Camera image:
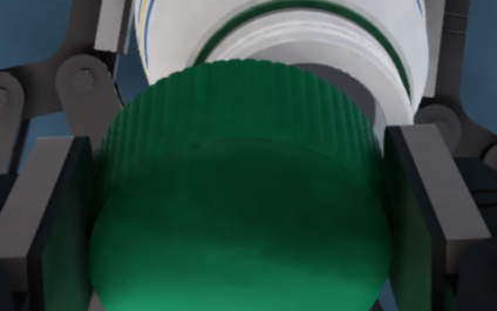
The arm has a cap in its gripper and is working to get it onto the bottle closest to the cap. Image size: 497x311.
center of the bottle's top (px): (303, 144)
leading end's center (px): (240, 179)
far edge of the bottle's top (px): (313, 247)
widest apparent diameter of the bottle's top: 224 px
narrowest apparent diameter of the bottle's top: 207 px
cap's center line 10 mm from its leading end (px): (241, 226)
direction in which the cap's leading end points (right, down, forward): [-0.07, -0.45, 0.89]
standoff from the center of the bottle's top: 8 mm
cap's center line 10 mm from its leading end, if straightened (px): (241, 210)
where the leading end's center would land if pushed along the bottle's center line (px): (239, 156)
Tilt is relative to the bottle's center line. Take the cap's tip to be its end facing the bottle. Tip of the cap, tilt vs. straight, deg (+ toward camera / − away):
15°
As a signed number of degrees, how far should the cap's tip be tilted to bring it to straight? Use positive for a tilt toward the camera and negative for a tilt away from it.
-15°
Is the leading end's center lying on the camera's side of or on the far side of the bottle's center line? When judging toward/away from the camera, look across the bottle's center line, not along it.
far side
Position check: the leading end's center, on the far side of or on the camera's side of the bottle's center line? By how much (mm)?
1 mm to the far side
